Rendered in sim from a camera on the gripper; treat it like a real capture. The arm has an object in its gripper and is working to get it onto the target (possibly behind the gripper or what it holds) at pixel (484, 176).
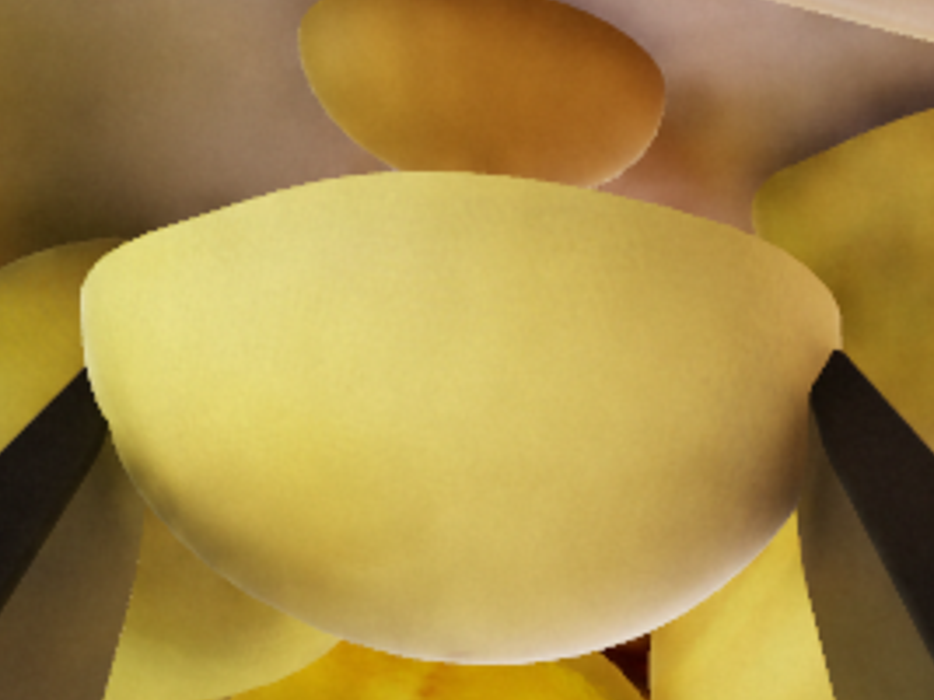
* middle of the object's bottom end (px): [468, 329]
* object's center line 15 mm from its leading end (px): [472, 490]
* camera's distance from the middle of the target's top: 17.5 cm
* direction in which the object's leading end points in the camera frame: [-0.01, -0.89, 0.45]
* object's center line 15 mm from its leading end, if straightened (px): [469, 488]
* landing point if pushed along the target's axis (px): [466, 136]
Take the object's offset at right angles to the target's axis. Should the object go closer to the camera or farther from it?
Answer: Farther
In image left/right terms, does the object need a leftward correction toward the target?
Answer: No
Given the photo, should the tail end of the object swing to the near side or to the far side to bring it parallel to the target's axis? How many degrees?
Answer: 2 degrees to the near side
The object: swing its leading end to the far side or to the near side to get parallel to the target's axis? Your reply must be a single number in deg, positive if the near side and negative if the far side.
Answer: -2
